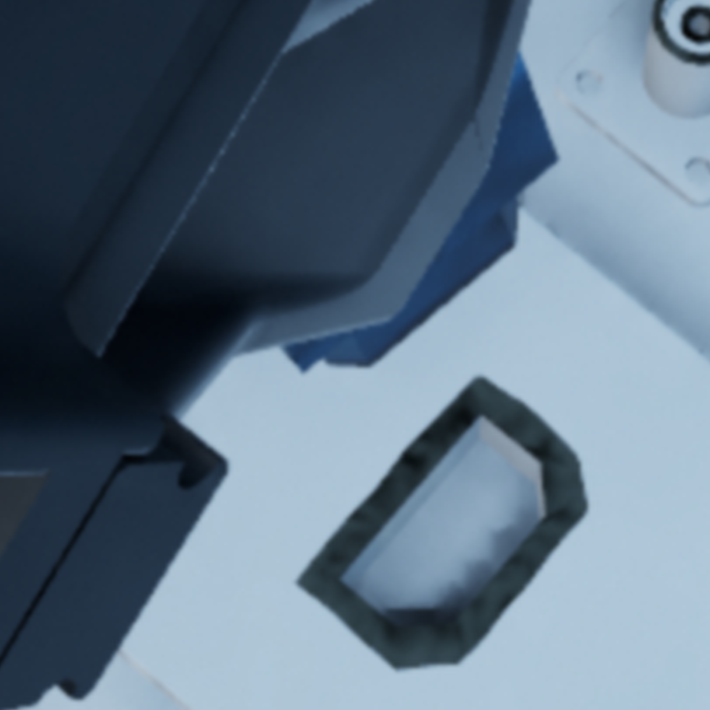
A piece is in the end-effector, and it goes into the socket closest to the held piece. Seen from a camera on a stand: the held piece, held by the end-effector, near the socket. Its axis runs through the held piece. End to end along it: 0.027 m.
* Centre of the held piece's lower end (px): [406, 266]
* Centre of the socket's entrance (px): [455, 531]
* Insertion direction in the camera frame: [-0.05, 0.24, 0.97]
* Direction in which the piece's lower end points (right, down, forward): [0.13, 0.35, 0.93]
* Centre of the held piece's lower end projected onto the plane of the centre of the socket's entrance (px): [414, 424]
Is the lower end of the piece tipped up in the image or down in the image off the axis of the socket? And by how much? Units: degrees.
Down, 6°
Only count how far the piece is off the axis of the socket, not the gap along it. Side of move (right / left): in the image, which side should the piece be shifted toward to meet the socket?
Right
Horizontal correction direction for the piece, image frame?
right
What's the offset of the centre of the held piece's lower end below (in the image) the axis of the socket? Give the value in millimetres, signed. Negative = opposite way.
-9
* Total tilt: 12°
